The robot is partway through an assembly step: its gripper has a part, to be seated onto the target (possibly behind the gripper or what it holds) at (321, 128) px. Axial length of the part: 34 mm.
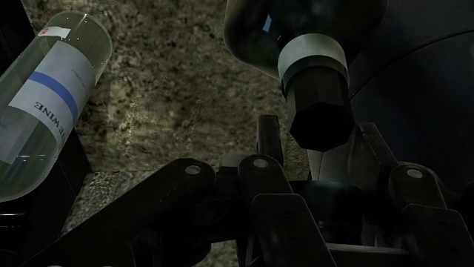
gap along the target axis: 30.9 mm
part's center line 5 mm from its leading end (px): x=315, y=204
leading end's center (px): x=315, y=189
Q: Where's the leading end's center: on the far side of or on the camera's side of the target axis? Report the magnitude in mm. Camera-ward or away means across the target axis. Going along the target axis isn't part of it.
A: far side, 1.8 mm
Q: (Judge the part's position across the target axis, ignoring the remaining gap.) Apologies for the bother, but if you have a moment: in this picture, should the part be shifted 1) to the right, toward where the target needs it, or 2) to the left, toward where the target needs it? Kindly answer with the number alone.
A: 1
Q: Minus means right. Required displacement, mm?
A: -5.3 mm
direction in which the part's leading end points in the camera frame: [0.08, -0.95, 0.30]
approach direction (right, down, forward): [0.05, -0.63, 0.77]
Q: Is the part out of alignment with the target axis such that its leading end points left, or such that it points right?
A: right
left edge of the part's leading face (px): x=271, y=188
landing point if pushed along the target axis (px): x=309, y=133
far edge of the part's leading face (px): x=321, y=197
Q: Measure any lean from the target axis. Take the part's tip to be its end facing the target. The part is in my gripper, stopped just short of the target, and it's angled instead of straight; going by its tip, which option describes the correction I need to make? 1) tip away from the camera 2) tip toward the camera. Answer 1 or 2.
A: 1
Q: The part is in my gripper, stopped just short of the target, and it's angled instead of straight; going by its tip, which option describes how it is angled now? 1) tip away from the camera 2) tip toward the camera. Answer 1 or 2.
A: 2
